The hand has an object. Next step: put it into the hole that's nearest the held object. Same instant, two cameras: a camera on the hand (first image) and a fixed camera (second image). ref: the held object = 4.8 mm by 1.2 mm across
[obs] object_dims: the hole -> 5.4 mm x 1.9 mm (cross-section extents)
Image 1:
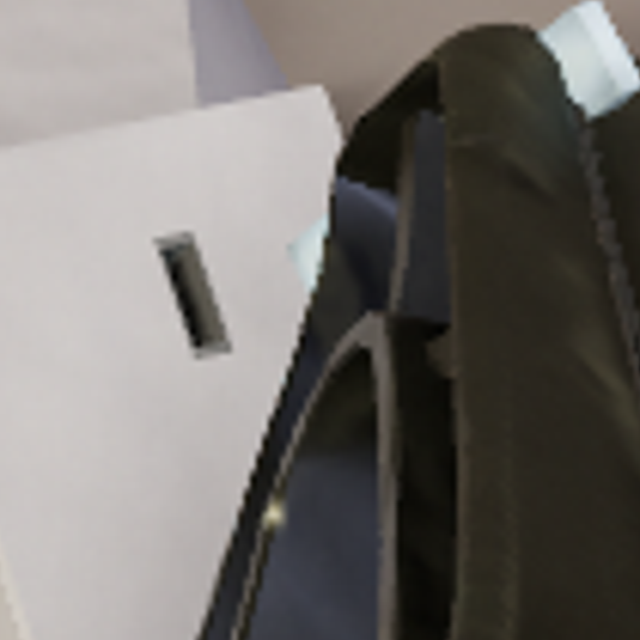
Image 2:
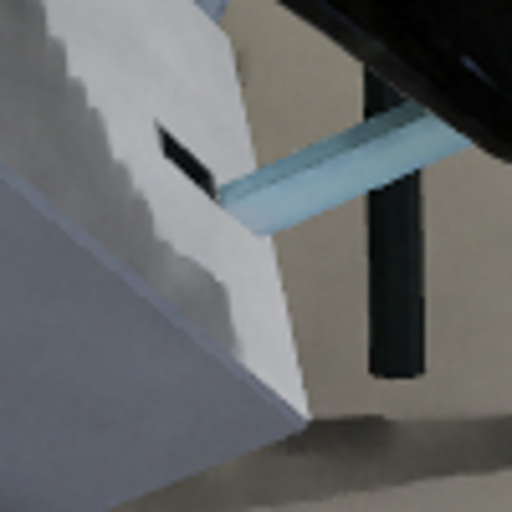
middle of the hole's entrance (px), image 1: (193, 294)
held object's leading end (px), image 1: (314, 286)
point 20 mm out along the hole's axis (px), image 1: (351, 149)
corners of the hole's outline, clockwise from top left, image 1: (160, 249), (192, 241), (227, 341), (194, 348)
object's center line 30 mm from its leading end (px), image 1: (592, 55)
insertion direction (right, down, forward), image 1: [-0.40, 0.34, 0.85]
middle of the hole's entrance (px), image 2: (187, 163)
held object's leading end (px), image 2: (235, 214)
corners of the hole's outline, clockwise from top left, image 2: (159, 125), (209, 172), (215, 201), (165, 155)
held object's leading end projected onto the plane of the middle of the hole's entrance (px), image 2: (189, 235)
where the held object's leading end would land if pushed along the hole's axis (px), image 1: (294, 303)
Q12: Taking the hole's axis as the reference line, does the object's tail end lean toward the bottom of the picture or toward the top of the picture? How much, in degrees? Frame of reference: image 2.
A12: 0 degrees
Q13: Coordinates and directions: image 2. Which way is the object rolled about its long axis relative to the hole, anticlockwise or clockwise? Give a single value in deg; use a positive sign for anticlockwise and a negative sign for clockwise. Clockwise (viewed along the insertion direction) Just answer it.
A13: +7
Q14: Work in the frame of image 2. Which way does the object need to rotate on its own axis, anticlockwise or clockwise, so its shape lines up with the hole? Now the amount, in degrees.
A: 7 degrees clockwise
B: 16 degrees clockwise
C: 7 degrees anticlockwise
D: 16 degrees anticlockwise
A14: A
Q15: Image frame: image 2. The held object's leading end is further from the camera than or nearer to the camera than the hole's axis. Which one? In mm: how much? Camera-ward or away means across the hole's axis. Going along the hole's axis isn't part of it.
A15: nearer, 4.4 mm
